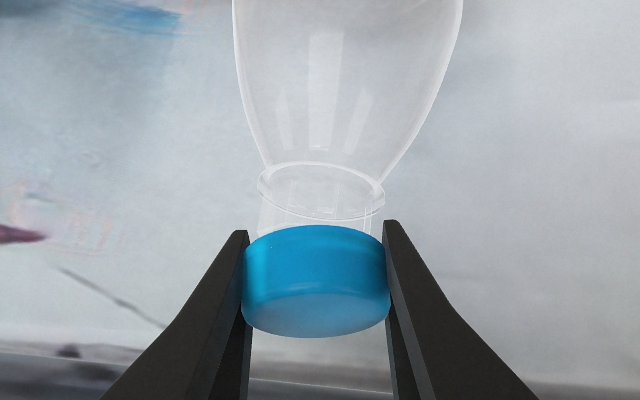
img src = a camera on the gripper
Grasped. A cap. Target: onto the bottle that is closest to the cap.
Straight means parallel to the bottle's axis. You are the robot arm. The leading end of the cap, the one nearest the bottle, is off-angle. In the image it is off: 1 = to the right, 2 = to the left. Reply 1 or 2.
2

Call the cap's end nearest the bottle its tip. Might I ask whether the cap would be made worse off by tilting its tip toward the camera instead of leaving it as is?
No
